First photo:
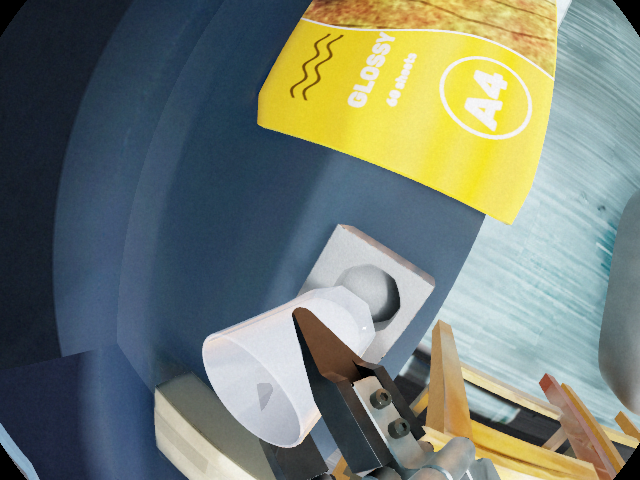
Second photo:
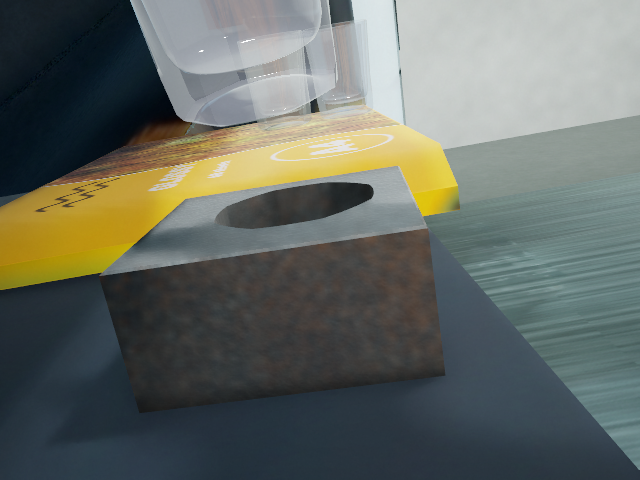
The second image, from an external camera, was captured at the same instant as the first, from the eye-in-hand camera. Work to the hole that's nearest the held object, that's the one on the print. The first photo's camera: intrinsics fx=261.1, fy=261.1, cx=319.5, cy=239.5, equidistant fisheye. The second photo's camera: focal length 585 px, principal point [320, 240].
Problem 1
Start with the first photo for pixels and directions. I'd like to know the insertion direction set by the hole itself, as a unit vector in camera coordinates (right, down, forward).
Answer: [0.40, -0.01, 0.92]
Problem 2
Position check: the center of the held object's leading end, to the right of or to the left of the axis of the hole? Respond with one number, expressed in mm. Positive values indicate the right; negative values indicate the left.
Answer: -5.9
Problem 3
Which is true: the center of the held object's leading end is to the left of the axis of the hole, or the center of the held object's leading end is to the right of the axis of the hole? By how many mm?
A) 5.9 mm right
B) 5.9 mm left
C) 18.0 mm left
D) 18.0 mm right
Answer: B
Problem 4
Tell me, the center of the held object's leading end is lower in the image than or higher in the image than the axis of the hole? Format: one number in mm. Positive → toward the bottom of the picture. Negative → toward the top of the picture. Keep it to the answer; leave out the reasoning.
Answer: +5.1
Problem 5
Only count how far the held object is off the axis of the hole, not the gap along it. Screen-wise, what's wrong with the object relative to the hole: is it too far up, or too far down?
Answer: It's too far down on the screen.
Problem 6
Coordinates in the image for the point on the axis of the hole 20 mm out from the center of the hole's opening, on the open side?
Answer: [356, 307]
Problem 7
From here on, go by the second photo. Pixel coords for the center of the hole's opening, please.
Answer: [294, 202]
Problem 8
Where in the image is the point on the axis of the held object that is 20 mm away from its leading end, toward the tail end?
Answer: [239, 17]
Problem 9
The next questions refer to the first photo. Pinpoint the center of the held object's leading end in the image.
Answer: [340, 320]
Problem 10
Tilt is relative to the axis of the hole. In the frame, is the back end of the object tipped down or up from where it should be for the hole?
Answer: down
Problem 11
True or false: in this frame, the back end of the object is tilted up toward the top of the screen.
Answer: False
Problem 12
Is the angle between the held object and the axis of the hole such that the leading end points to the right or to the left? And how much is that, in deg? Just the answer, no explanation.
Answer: Right, 9°
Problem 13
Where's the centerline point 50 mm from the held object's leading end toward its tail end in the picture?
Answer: [280, 370]
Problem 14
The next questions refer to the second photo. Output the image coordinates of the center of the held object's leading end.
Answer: [261, 97]
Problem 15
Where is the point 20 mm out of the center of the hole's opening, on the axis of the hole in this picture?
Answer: [281, 132]
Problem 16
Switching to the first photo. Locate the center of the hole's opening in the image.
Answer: [364, 299]
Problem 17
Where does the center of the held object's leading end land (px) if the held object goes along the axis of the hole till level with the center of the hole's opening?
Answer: [355, 306]
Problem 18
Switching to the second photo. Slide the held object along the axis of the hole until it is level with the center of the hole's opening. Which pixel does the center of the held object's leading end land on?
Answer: [283, 210]
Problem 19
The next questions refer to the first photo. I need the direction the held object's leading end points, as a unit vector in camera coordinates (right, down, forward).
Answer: [0.54, -0.18, 0.82]
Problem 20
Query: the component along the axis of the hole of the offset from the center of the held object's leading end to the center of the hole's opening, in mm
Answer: 30.1 mm
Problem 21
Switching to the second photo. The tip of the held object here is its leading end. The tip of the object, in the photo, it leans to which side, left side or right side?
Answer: right
